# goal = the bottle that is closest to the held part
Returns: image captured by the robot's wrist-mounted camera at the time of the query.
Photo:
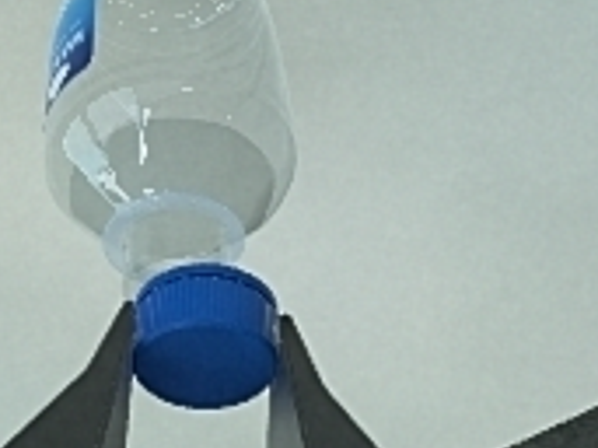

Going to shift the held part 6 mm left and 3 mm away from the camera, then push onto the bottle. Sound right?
Not yet. Swing the held part's back end 4° right and 5° away from the camera, pivoting on its leading end. Then make that move, and guide it straight on.
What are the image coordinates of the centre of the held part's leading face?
x=205, y=311
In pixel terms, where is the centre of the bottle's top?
x=176, y=288
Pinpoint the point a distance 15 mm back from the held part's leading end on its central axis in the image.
x=204, y=369
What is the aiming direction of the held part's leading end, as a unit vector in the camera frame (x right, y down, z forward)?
[-0.03, -0.78, 0.63]
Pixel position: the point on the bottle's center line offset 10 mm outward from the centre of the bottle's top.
x=178, y=326
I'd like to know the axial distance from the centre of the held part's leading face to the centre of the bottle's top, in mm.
9 mm
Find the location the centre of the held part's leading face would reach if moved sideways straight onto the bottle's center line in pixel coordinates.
x=178, y=320
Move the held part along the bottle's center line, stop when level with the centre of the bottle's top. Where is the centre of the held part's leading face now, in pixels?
x=203, y=279
